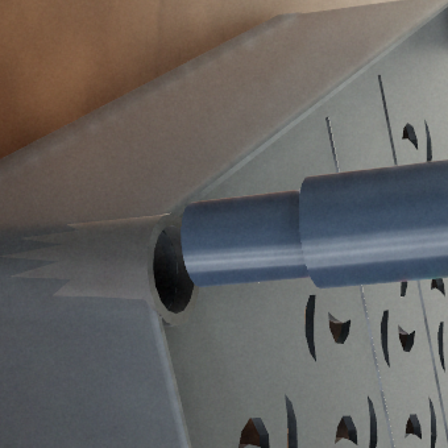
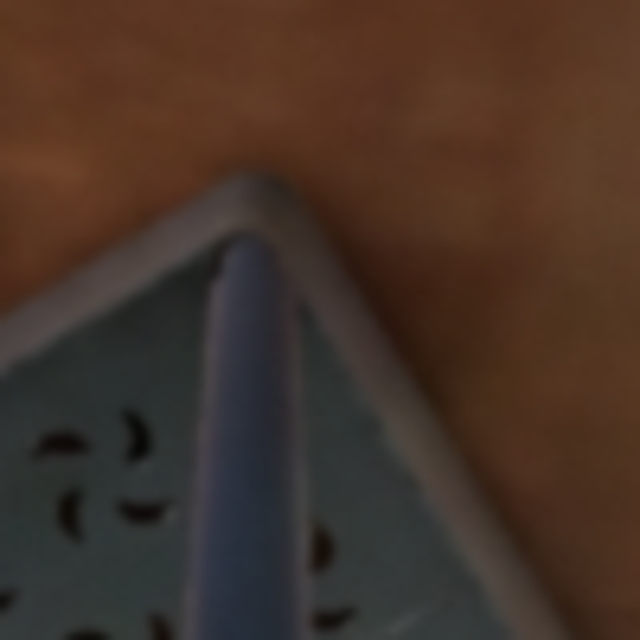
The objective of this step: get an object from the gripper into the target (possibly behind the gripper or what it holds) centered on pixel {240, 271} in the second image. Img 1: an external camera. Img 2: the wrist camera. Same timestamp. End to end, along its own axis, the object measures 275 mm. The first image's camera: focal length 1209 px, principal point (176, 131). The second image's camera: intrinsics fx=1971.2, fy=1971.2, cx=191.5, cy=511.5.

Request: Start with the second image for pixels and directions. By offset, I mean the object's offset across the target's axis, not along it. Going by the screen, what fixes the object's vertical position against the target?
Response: Bring it lower
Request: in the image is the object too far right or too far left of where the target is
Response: too far right
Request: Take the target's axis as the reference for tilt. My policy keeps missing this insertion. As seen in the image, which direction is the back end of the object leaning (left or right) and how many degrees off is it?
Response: Right, 3 degrees
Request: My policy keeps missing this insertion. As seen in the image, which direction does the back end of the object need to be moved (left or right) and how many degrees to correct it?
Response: Left, 3 degrees
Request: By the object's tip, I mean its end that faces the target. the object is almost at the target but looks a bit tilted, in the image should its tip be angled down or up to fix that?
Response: its tip should be angled down.
